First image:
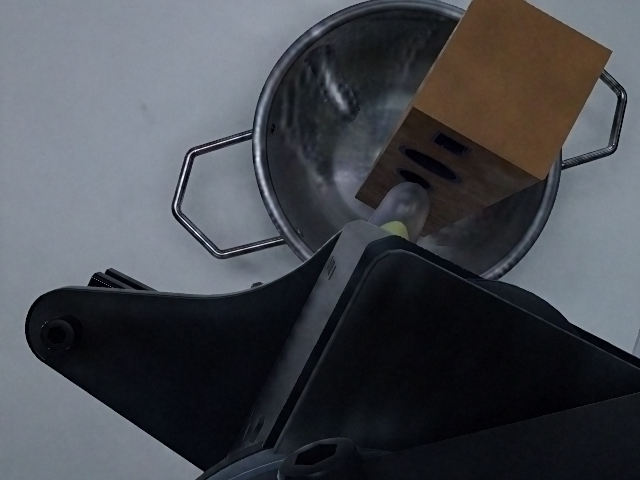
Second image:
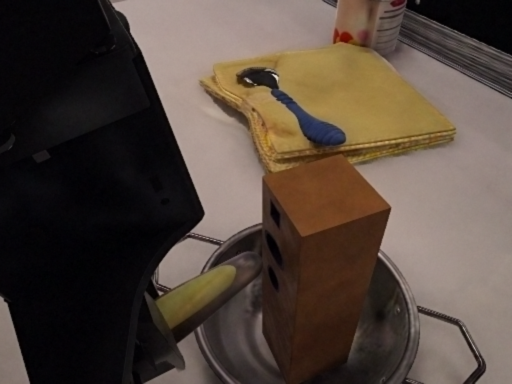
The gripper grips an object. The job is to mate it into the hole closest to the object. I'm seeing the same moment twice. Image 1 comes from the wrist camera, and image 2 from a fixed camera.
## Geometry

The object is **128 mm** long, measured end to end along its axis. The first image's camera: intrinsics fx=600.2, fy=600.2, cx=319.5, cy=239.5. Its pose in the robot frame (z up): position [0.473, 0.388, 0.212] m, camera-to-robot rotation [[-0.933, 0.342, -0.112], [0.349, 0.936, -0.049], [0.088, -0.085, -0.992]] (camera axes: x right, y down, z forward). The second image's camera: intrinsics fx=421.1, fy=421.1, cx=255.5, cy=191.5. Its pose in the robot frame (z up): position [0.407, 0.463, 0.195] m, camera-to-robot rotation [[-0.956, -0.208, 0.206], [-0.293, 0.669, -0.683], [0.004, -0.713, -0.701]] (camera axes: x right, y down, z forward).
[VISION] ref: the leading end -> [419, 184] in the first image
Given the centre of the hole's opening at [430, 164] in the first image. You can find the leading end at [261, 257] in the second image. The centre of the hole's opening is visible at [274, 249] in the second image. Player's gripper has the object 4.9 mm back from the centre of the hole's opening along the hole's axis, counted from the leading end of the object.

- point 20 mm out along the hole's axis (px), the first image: [389, 238]
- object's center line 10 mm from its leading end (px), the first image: [397, 220]
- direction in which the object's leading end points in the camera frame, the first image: [0.46, -0.85, -0.25]
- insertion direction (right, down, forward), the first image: [0.50, -0.86, 0.12]
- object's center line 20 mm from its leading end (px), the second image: [213, 287]
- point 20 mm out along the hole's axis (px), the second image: [220, 267]
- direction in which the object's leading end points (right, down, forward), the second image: [0.85, -0.53, 0.02]
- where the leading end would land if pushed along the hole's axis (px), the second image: [274, 253]
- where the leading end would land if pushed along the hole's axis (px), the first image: [428, 166]
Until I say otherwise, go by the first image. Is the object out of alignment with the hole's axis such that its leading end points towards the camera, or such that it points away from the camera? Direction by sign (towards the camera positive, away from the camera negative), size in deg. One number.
22
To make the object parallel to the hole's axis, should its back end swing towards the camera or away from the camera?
towards
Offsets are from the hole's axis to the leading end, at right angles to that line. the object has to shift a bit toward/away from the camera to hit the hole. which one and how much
toward, 2.1 mm
